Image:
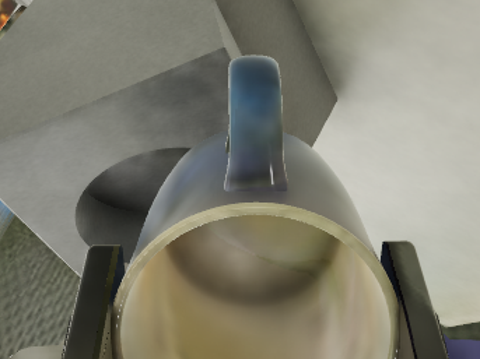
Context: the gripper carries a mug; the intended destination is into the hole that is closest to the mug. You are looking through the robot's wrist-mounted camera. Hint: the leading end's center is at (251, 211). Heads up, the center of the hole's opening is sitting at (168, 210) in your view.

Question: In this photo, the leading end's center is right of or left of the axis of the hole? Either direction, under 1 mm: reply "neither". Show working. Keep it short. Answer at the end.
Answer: Leading end at (251, 211), hole at (168, 210)
Gap along the axis ≈ 19.3 mm
Pushed straight in, it lands at (239, 164)
Its miss has a component of 79.0 px right
Scale that way ≈ 3.09 px/mm
Offset = 79.0 / 3.09 = 25.6 mm
So: right
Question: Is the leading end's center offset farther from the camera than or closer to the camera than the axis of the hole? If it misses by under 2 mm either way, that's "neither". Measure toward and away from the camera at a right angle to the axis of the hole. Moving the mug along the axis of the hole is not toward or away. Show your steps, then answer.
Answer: Leading end at (251, 211), hole at (168, 210)
Gap along the axis ≈ 19.3 mm
Pushed straight in, it lands at (239, 164)
Its miss has a component of 30.4 px closer to the camera
Scale that way ≈ 1.97 px/mm
Offset = 30.4 / 1.97 = 15.4 mm
So: closer
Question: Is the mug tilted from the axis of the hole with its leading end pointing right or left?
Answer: right
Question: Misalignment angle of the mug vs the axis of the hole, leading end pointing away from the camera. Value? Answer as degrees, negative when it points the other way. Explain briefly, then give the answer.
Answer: If it were straight, the mug would be seen about 53° from end-on
It's seen about 24° from end-on
Its tail end leans 53 - 24 = 29° closer to the camera, so its leading end points farther from the camera
So: 29
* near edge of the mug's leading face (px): (242, 126)
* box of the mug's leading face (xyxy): [162, 126, 341, 291]
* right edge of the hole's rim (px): (256, 191)
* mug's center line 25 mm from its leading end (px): (253, 250)
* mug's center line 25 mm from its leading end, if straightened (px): (270, 282)
